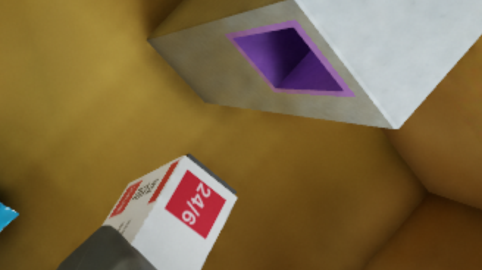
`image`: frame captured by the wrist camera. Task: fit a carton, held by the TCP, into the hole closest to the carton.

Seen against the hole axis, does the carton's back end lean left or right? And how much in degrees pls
right, 11°
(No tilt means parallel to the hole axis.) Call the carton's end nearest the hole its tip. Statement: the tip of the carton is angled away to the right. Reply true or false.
false
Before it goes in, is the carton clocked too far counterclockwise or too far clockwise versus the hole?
counterclockwise
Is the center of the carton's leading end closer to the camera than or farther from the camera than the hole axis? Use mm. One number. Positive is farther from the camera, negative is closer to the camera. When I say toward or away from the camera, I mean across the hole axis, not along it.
6
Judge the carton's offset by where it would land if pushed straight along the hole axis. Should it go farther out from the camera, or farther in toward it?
Farther in toward the camera, 6 mm.
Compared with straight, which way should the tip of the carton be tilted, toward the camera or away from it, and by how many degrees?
Toward the camera, 23°
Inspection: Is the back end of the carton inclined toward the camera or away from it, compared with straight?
The back end is inclined 23° toward the camera.
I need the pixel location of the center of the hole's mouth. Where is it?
(283, 62)
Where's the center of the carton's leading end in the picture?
(181, 186)
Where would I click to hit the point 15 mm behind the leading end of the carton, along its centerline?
(149, 241)
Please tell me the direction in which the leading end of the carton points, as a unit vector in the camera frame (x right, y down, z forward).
[0.43, -0.78, 0.45]
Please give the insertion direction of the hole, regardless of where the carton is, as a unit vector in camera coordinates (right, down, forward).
[0.67, -0.74, 0.09]
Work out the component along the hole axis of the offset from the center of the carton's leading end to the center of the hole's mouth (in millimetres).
35 mm
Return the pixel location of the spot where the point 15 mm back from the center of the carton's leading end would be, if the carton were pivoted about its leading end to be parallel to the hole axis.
(135, 235)
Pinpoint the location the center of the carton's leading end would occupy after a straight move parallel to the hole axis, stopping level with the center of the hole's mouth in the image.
(282, 75)
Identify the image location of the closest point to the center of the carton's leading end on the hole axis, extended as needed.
(175, 178)
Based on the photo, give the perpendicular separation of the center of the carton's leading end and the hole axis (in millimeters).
7 mm
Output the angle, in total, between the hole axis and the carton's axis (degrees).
25°
